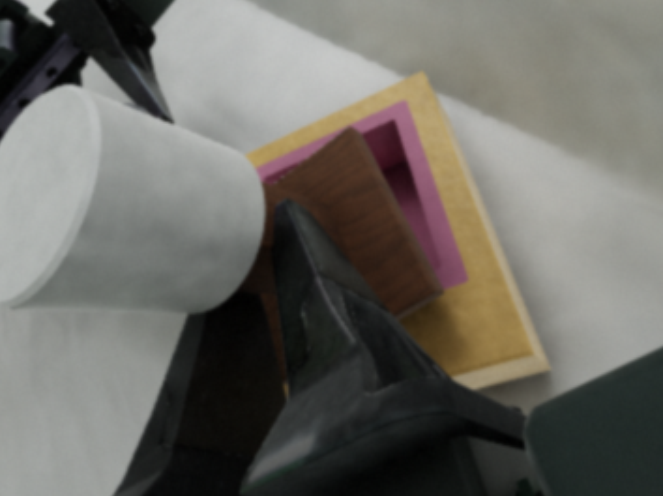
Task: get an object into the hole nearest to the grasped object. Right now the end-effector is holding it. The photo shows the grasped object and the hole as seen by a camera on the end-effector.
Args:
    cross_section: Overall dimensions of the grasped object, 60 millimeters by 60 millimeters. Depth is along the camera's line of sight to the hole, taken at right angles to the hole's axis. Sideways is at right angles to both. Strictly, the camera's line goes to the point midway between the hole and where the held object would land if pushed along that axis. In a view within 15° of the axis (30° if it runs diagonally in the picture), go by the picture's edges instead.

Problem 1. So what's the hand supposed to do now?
Tilt the object's tail end 10.8 deg toward the top of the picture, pivoting on its leading end. Roll it 9.4 deg clockwise, as seen from its tail end. Move the object 13.0 mm toward the top of the picture and 13.9 mm to the far side. Then slide it straight in.
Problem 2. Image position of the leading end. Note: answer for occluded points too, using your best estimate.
(326, 252)
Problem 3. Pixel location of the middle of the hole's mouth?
(339, 215)
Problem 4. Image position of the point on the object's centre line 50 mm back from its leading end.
(216, 228)
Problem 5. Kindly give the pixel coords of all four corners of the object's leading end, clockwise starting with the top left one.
(240, 222), (361, 131), (446, 293), (289, 384)
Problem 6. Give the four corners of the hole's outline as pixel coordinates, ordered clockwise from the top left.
(264, 177), (394, 118), (441, 267), (278, 323)
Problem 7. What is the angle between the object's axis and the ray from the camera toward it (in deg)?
34.3 deg
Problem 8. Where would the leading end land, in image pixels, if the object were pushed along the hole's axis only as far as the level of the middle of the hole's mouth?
(345, 264)
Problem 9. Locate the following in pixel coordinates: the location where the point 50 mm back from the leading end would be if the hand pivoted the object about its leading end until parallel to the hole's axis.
(234, 194)
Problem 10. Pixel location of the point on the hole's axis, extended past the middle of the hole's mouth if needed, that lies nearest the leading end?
(321, 201)
